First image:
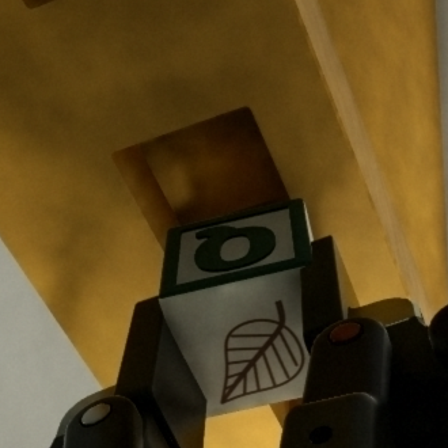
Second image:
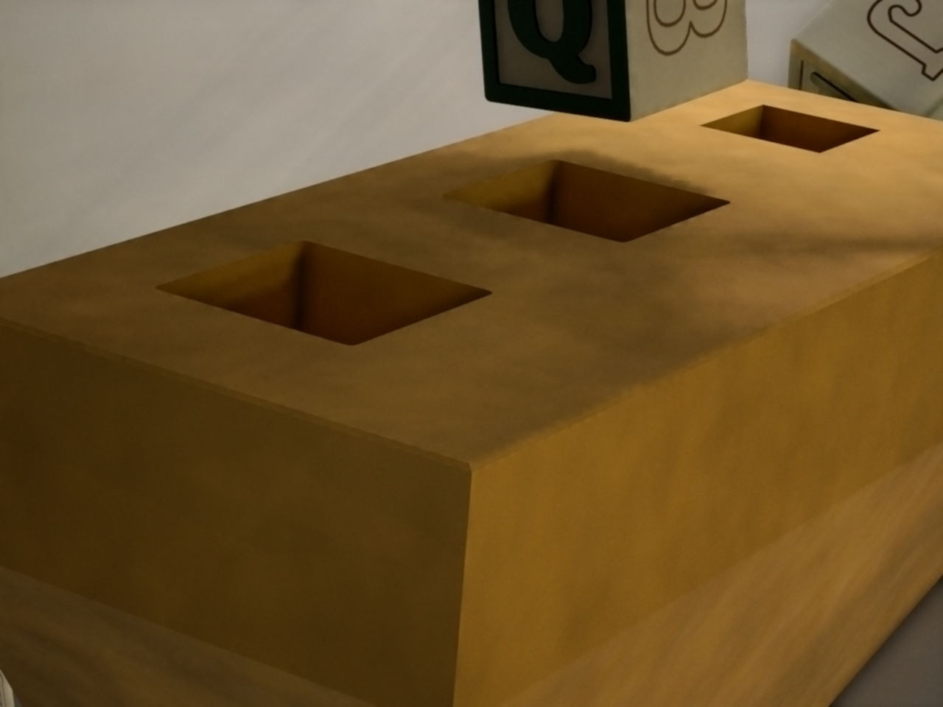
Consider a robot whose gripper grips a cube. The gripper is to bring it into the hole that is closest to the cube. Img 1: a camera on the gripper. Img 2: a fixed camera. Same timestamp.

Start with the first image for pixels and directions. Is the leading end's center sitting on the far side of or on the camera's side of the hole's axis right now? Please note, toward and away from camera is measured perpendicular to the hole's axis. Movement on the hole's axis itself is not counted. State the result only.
far side
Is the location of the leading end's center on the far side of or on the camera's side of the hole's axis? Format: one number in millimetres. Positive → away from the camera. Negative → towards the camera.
10
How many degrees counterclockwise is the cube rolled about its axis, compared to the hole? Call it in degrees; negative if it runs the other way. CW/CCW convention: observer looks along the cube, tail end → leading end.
-8
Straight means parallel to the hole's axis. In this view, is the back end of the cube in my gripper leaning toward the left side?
No
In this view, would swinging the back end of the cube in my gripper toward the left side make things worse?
No
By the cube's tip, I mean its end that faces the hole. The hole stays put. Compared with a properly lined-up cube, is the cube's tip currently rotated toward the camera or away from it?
The tip is rotated 8° away from the camera.
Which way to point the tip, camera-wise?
Toward the camera.
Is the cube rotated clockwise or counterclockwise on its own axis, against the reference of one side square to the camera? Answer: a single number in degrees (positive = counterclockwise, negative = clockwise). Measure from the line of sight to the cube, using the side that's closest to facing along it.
12
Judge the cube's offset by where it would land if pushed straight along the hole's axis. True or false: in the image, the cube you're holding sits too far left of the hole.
False
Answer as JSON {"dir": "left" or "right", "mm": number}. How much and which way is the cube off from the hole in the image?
{"dir": "right", "mm": 12}
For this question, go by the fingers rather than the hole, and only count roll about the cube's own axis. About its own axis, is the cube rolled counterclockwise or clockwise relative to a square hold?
clockwise
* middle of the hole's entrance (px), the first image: (208, 192)
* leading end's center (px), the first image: (251, 271)
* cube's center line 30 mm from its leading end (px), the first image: (253, 345)
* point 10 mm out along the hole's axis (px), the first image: (204, 216)
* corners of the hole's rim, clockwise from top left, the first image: (108, 153), (248, 104), (304, 228), (173, 269)
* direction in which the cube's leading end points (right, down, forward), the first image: [-0.05, -0.50, 0.86]
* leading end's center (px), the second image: (616, 92)
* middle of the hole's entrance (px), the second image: (587, 199)
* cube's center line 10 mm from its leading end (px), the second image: (613, 30)
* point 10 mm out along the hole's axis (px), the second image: (592, 136)
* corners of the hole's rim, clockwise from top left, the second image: (437, 195), (553, 158), (733, 202), (624, 243)
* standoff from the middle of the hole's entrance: 14 mm
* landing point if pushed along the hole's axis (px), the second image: (608, 175)
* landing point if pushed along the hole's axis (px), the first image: (254, 237)
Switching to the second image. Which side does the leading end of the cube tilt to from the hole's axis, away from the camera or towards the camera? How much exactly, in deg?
away, 1°
